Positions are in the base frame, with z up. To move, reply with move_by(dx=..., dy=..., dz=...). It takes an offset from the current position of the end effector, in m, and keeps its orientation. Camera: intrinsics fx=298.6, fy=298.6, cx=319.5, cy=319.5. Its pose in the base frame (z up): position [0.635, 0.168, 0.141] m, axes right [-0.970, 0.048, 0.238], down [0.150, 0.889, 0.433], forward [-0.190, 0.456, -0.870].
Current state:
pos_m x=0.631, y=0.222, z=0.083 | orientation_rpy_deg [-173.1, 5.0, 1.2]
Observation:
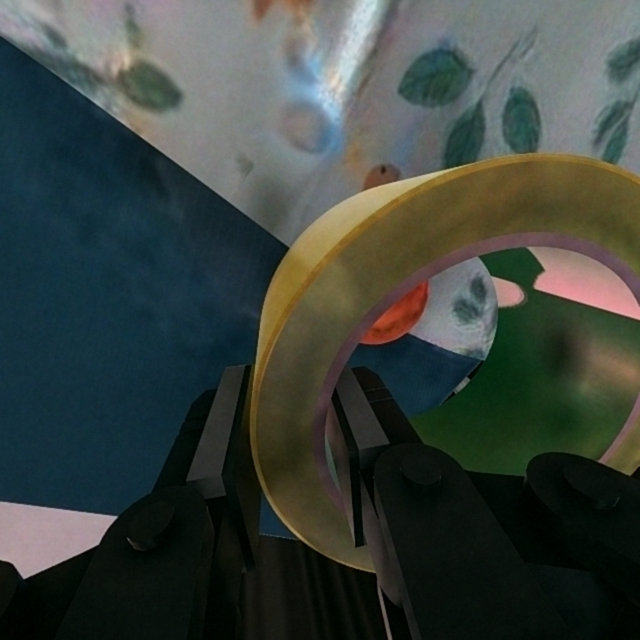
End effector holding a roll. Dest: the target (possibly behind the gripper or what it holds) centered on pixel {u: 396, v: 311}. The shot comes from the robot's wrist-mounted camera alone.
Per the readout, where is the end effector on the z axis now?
0.083 m
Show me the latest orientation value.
[-173.1, 5.0, 1.2]
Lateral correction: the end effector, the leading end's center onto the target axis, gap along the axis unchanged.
move_by(dx=-0.001, dy=-0.006, dz=0.000)
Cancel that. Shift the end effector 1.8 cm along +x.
move_by(dx=0.018, dy=0.000, dz=0.000)
